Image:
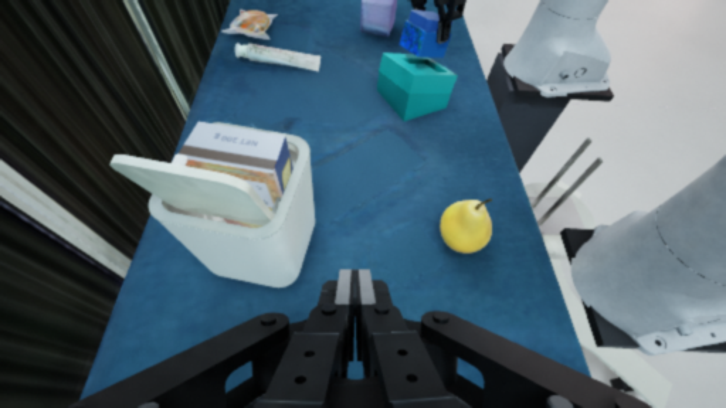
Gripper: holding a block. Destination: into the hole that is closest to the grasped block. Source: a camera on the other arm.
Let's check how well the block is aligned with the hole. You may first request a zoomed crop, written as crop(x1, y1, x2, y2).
crop(360, 0, 510, 150)
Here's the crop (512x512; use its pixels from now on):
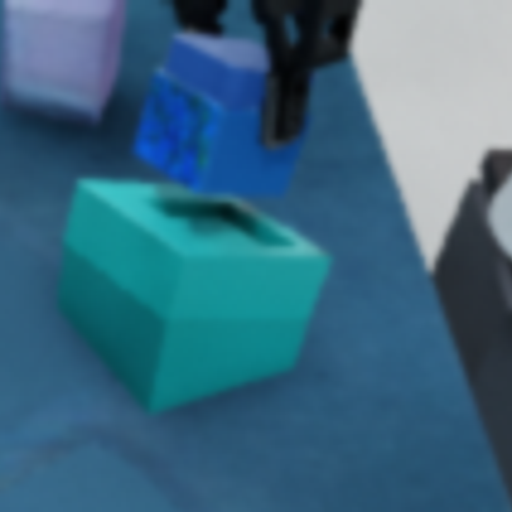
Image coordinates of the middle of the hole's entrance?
[219, 222]
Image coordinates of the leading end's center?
[208, 173]
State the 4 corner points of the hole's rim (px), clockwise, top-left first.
[139, 198], [228, 201], [299, 246], [208, 245]
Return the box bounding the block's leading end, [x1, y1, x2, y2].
[130, 150, 287, 196]
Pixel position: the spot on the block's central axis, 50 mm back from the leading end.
[237, 76]
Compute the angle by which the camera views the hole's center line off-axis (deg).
75°
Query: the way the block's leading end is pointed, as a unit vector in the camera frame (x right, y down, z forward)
[-0.20, 0.74, 0.64]
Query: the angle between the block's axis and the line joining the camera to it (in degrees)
76°
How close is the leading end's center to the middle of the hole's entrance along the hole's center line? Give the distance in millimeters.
Hard to tell at this size: roughly 0 to 43 mm. A closer look would settle it.
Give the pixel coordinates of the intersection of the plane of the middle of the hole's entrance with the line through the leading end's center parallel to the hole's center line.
[199, 205]
